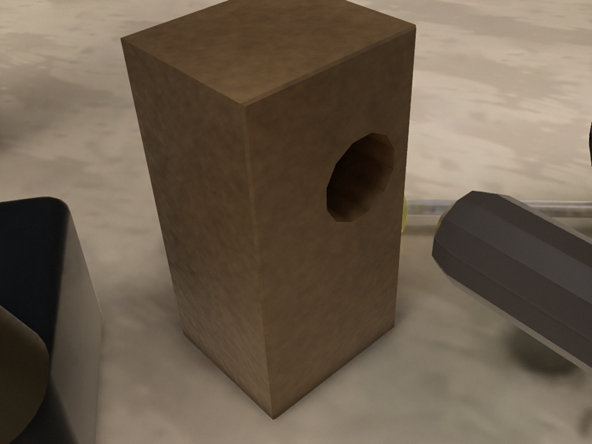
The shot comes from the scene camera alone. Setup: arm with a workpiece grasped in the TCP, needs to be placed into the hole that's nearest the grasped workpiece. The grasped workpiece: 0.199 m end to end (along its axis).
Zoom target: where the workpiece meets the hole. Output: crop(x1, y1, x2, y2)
crop(242, 10, 592, 360)
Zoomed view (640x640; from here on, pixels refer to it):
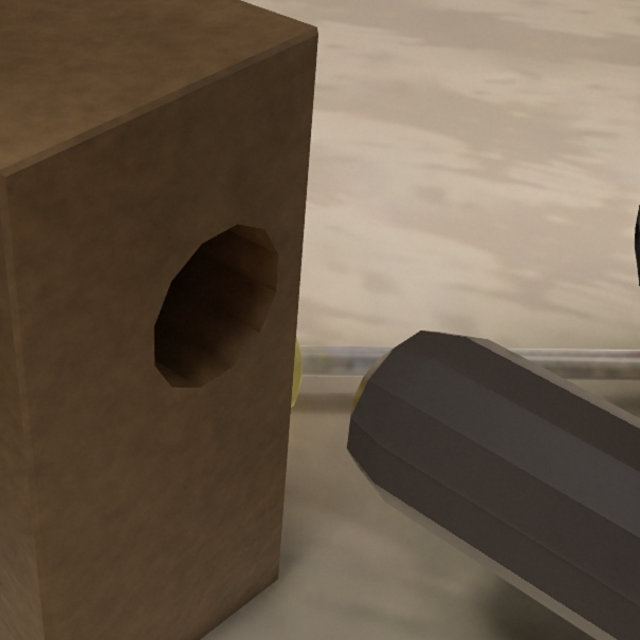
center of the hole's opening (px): (218, 308)
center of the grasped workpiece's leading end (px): (378, 389)
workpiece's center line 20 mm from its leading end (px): (512, 464)
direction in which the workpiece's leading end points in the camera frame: [-0.67, -0.45, 0.59]
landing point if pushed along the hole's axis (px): (232, 308)
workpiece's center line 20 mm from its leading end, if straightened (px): (512, 463)
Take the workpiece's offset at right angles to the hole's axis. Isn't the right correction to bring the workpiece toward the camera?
Yes
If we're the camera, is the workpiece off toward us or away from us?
away from us
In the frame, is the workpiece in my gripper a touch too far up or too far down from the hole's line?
up
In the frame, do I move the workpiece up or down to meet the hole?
down
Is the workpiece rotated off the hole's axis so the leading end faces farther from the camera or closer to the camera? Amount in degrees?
1 degree closer
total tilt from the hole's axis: 1 degree
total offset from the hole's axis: 3.4 mm
